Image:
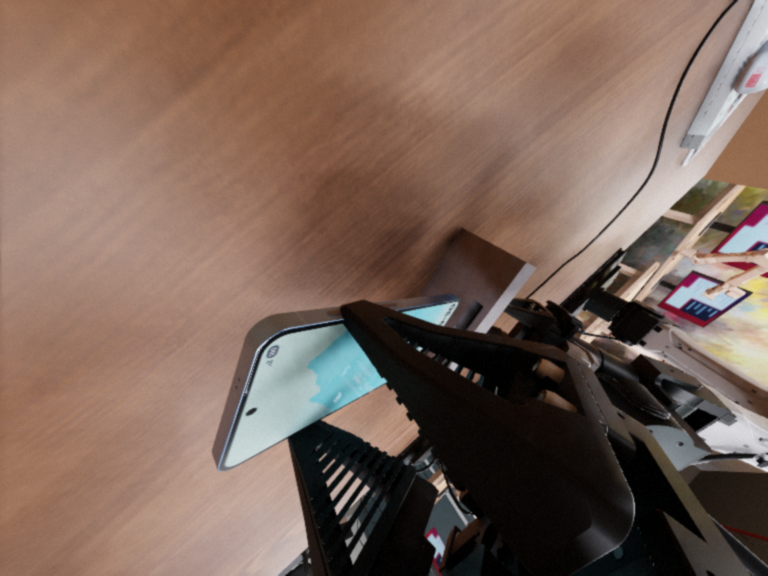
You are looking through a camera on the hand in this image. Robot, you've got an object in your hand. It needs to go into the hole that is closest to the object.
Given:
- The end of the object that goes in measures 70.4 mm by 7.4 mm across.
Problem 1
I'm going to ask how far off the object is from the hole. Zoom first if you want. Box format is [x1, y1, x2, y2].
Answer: [50, 90, 490, 530]
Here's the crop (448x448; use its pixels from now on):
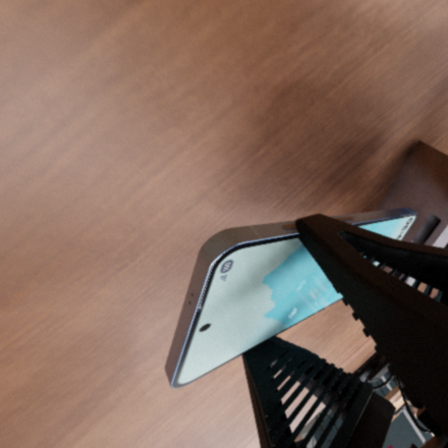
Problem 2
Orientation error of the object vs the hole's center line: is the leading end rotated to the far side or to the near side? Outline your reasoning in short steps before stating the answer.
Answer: Leading end at [392, 246]
50 mm back along its center line: [356, 259]
If it were straight, that would be at [347, 248]
The difference has a component of 7.1 px to the near side
At about 1.14 px/mm, that's 7.1 / 1.14 = 6.2 mm
Its back end leans asin(6.2 / 50) = 7° that way, so its leading end points to the far side
Final answer: Far side
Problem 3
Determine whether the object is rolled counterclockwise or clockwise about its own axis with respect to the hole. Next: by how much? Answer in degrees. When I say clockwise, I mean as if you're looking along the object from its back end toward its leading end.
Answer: 0 degrees
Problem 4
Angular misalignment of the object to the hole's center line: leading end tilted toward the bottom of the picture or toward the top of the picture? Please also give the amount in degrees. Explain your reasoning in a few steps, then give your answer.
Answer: Leading end at [392, 246]
50 mm back along its center line: [356, 259]
If it were straight, that would be at [347, 248]
The difference has a component of 11.8 px toward the bottom of the picture
At about 1.61 px/mm, that's 11.8 / 1.61 = 7.3 mm
Its back end leans asin(7.3 / 50) = 8° that way, so its leading end points toward the top of the picture
Final answer: Up, 8 degrees
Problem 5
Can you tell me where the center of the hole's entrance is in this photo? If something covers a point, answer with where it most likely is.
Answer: [411, 251]
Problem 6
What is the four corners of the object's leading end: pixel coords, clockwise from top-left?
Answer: [409, 210], [417, 216], [375, 278], [369, 272]
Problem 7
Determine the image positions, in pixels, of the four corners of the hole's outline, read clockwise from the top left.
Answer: [431, 212], [441, 220], [393, 286], [385, 277]
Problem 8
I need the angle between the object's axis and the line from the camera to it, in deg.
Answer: 28 degrees
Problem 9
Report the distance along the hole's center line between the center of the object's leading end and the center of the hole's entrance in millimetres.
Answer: 27.5 mm
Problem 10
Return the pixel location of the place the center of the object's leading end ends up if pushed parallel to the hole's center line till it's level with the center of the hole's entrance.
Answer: [410, 245]
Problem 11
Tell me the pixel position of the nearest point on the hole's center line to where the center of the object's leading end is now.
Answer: [393, 252]
